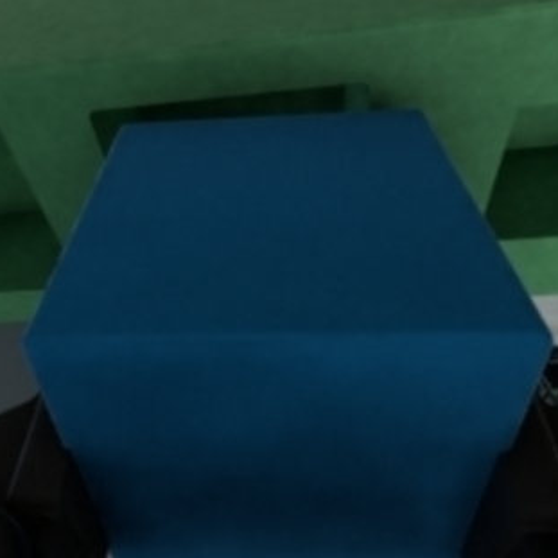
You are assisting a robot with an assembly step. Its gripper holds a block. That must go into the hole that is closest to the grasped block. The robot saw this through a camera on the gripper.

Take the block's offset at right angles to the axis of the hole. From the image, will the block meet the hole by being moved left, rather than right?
Yes

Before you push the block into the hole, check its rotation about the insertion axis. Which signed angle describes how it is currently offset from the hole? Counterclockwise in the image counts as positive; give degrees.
-3°

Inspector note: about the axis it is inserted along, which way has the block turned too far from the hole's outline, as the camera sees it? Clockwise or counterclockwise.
clockwise

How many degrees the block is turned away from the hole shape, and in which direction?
3° clockwise

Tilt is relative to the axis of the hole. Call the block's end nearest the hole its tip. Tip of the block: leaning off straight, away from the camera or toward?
Away

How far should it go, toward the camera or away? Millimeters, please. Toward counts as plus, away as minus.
-2.5 mm
